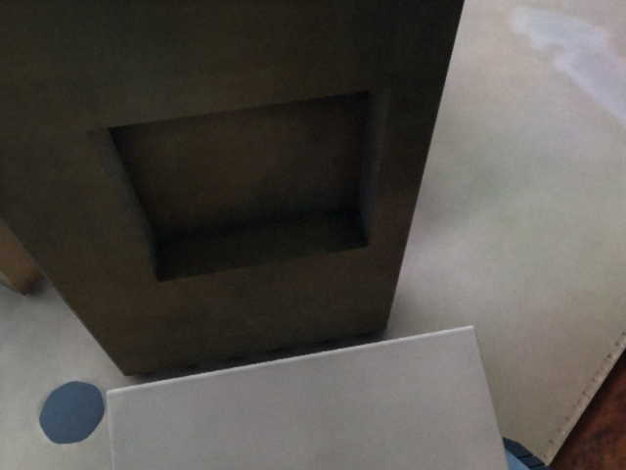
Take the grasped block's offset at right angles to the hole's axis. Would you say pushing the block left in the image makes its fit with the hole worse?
No
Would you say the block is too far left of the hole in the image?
No
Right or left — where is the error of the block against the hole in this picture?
Right
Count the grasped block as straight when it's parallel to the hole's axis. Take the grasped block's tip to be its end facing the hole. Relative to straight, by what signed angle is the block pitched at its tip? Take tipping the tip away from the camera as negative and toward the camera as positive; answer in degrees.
+18°
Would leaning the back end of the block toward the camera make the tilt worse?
No
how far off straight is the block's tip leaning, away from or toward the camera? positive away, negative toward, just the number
-18°
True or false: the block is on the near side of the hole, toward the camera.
False
